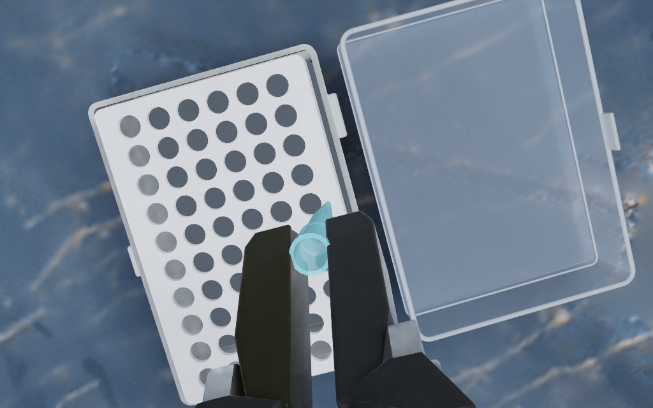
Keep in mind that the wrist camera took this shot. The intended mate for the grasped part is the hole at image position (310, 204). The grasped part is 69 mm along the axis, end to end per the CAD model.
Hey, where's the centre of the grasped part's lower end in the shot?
[328, 203]
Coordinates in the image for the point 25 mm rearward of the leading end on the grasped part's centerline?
[323, 217]
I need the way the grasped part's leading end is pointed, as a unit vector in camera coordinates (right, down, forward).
[0.06, -0.15, 0.99]
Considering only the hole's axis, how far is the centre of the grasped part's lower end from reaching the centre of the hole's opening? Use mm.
Hard to tell when looking along the axis: roughly 13 to 37 mm. A look from the side would help.
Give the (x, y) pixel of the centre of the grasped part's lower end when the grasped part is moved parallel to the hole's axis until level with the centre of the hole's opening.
[329, 194]
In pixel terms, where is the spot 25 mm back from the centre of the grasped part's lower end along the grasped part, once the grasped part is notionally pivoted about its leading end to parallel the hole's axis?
[325, 218]
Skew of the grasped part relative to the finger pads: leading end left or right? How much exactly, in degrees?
0°
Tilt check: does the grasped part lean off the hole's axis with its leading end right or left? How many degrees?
1° right
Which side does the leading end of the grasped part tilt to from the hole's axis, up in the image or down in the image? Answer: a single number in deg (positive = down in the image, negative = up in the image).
+1
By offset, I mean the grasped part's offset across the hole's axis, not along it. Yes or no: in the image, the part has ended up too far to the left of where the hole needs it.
No
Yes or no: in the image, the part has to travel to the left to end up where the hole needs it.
Yes
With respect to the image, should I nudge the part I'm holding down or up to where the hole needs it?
down
